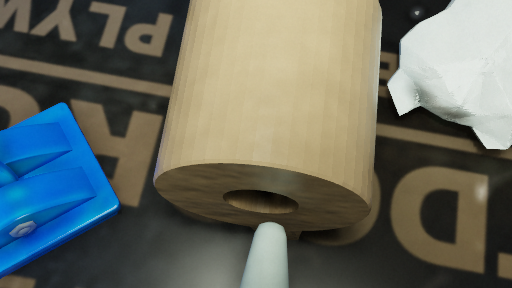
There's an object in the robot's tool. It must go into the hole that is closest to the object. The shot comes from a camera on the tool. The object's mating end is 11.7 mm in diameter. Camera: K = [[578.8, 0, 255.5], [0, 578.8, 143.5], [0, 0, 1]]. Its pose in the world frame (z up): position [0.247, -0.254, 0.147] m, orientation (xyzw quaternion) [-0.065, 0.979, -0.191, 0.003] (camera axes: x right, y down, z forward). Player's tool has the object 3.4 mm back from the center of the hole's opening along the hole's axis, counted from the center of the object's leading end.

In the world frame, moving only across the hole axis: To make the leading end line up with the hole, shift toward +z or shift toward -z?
+z

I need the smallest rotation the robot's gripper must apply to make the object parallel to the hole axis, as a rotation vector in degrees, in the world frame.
[0, 0, -1]

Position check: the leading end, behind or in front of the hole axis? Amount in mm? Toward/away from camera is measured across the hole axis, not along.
behind, 2.9 mm

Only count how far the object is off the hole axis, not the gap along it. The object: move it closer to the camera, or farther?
Closer

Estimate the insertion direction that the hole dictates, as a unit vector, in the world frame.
[0.00, -1.00, 0.00]

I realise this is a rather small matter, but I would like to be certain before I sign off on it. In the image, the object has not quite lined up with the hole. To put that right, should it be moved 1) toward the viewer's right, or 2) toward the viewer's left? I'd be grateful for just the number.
2

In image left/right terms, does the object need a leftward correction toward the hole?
Yes

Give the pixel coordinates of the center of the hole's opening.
[260, 202]

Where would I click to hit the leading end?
[271, 223]

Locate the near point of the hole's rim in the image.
[261, 190]

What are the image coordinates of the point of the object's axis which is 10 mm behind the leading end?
[266, 272]

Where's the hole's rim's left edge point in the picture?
[222, 197]

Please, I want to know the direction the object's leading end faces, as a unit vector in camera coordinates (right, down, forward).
[0.12, -0.92, 0.38]

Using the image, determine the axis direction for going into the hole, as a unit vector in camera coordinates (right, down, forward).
[0.13, -0.92, 0.37]

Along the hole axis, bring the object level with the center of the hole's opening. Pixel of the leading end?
[273, 207]

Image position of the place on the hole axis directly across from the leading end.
[258, 218]

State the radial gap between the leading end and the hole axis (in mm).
4.0 mm
